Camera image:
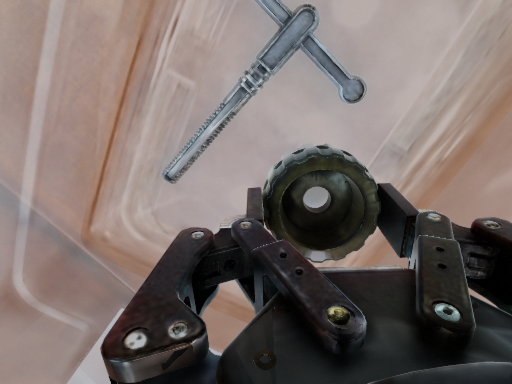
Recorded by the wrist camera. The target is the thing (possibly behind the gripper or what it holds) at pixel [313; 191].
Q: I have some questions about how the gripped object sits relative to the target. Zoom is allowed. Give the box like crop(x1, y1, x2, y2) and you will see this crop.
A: crop(220, 100, 400, 280)
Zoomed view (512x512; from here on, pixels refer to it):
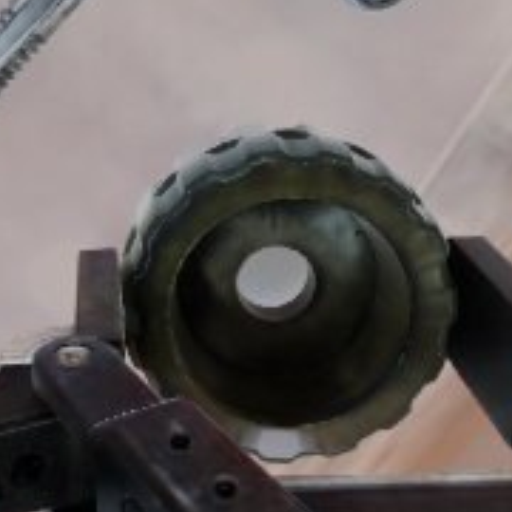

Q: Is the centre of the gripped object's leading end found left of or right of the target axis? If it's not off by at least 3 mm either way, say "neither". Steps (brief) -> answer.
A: Leading end at (270, 270), target at (265, 259)
Gap along the axis ≈ 6.6 mm
Pushed straight on, it lands at (266, 258)
Its miss has a component of 1.4 px right
Scale that way ≈ 4.8 px/mm
Offset = 1.4 / 4.8 = 0.3 mm
=> neither

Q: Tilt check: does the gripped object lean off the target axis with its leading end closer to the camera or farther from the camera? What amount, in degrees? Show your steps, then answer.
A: Leading end at (270, 270)
20 mm back along its center line: (282, 299)
If it were straight, that would be at (283, 312)
The difference has a component of 12.5 px closer to the camera
At about 4.91 px/mm, that's 12.5 / 4.91 = 2.5 mm
Its back end leans asin(2.5 / 20) = 7° that way, so its leading end points farther from the camera
=> farther, 7°
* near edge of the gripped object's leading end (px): (226, 129)
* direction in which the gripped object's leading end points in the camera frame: [0.07, -0.26, 0.96]
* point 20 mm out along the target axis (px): (277, 298)
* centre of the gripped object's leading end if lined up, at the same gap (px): (269, 271)
